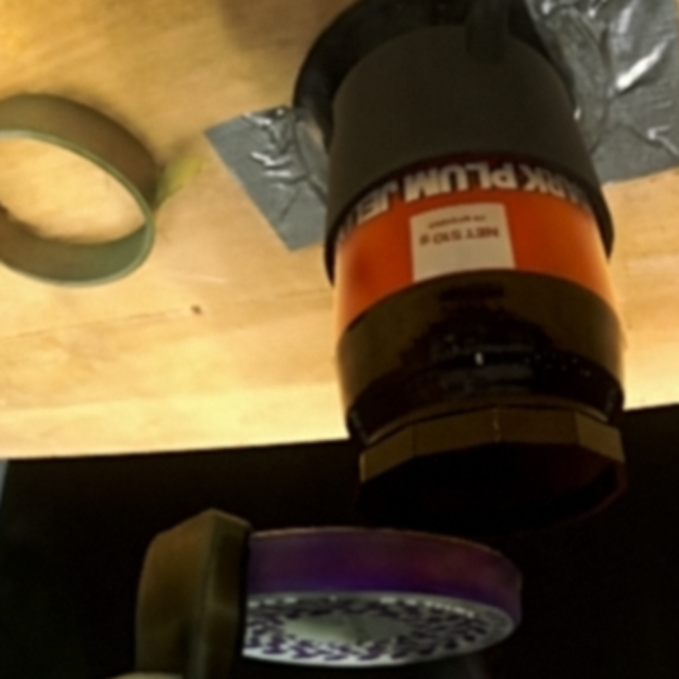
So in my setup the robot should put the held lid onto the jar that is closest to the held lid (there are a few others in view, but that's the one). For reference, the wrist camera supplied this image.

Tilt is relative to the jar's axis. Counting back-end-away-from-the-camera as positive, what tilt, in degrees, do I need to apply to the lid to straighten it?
4.3 degrees
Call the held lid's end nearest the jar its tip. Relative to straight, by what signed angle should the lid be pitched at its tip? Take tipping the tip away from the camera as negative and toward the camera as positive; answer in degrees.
+4.3°
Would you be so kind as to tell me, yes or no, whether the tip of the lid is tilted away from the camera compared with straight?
Yes
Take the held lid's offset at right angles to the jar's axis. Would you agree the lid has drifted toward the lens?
Yes
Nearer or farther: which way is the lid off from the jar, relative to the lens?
Nearer
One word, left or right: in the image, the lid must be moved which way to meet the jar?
right
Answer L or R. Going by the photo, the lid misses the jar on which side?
L
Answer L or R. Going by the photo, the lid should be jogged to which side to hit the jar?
R
